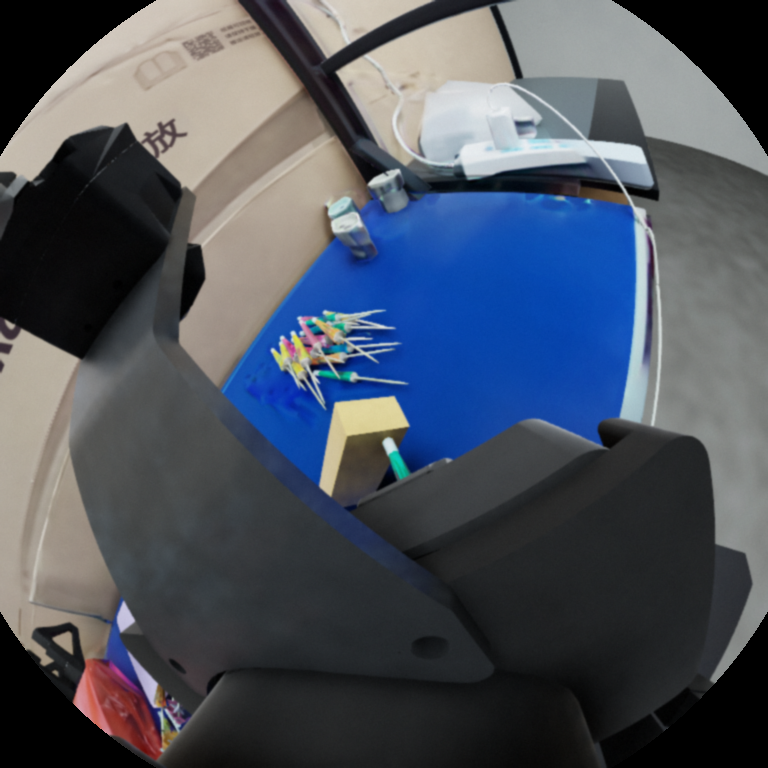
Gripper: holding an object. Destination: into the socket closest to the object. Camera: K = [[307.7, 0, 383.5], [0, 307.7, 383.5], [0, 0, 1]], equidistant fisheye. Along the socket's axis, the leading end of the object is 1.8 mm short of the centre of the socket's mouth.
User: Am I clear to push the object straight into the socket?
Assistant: No. Swing the object's rear end 3° towards the camera, pivoting on its leading end. Shift the object 4.9 mm away from the camera. Then push it straight in.
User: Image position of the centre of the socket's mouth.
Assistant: (386, 441)
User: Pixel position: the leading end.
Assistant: (386, 439)
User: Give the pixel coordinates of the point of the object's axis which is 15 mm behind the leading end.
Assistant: (399, 466)
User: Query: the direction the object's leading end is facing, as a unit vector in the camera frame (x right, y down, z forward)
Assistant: [-0.37, -0.73, 0.58]
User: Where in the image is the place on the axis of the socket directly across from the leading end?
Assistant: (388, 444)
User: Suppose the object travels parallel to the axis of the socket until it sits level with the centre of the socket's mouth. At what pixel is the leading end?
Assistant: (385, 436)
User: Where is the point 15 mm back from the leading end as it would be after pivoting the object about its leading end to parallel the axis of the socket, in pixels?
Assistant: (398, 466)
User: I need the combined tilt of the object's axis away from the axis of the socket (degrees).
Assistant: 3°
